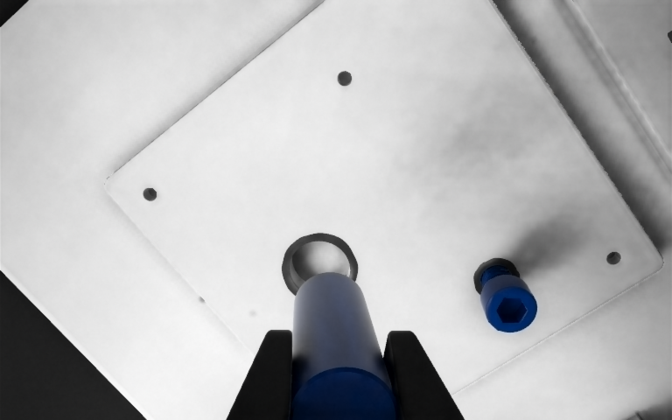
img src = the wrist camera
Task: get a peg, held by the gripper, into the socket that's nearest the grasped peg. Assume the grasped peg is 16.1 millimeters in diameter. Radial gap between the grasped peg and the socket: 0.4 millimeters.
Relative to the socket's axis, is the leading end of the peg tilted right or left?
Left
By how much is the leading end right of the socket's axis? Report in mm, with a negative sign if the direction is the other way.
+3.8
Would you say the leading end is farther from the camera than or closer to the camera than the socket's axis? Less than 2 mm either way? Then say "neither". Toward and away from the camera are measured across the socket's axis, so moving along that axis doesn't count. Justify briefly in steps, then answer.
Leading end at (329, 306), socket at (319, 269)
Gap along the axis ≈ 33.8 mm
Pushed straight in, it lands at (336, 250)
Its miss has a component of 21.2 px closer to the camera
Scale that way ≈ 3.32 px/mm
Offset = 21.2 / 3.32 = 6.4 mm
=> Closer
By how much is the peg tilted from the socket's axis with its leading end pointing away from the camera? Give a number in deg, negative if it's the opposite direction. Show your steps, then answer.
If it were straight, the peg would be seen about 27° from end-on
It's seen about 20° from end-on
Its rear end leans 27 - 20 = 7° closer to the camera, so its leading end points farther from the camera
=> +7
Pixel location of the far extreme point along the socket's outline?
(315, 297)
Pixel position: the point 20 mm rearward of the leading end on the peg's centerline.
(334, 341)
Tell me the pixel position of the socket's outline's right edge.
(350, 274)
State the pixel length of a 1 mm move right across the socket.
3.6
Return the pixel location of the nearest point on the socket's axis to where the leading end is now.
(309, 328)
